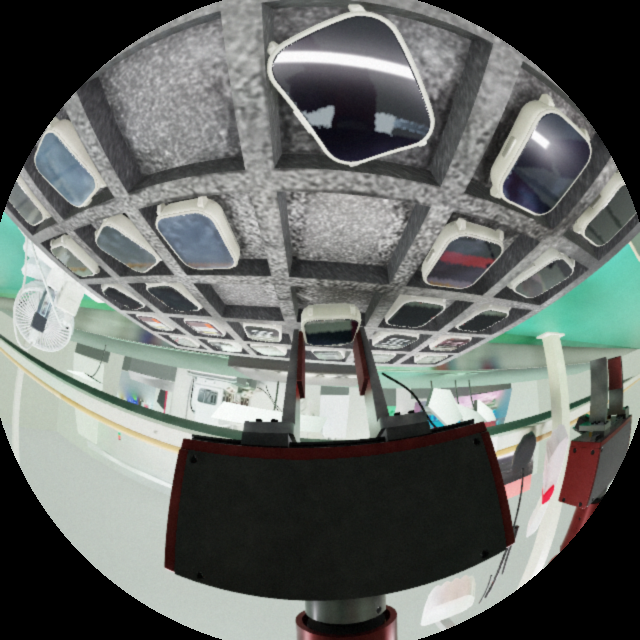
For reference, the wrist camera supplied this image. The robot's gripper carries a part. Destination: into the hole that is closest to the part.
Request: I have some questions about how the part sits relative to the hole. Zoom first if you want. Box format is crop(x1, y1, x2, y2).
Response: crop(220, 190, 420, 390)
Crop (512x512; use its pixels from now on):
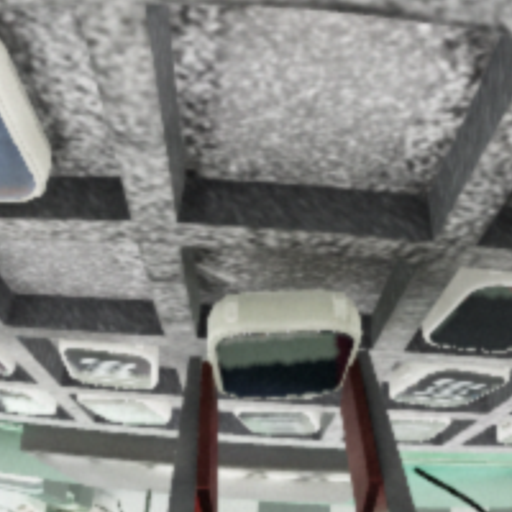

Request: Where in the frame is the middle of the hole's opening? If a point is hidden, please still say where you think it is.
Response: (291, 305)

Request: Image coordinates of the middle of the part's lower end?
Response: (281, 327)

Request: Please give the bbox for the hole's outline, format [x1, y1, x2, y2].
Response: [178, 245, 421, 350]

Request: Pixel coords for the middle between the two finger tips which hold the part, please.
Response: (279, 385)

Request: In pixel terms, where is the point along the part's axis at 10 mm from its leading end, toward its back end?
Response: (283, 360)

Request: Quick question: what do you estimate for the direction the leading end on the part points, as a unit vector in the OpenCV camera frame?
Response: [-0.03, -0.90, 0.44]

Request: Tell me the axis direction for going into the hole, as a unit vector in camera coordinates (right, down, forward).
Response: [0.06, -0.92, 0.39]

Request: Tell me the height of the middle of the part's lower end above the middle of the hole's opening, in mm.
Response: 7.0

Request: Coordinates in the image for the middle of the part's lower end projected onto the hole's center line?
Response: (290, 328)

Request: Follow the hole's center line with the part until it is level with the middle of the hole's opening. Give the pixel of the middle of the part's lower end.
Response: (282, 304)

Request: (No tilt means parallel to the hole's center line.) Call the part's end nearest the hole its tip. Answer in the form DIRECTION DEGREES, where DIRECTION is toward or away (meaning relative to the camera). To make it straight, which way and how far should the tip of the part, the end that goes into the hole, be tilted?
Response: toward 3

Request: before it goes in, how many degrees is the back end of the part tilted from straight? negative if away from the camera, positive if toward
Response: +3°

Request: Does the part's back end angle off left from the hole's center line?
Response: no

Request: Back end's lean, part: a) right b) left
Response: a

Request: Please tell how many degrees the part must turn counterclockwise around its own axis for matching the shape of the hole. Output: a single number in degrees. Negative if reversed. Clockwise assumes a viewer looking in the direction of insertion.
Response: -2

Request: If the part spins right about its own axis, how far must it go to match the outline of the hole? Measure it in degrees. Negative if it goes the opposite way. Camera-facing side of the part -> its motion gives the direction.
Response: 2

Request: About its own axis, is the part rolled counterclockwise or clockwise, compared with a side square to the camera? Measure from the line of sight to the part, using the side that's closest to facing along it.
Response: clockwise

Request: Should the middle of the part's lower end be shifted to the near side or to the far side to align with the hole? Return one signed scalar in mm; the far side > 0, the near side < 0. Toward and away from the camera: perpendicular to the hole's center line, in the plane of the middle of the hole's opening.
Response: 0.6
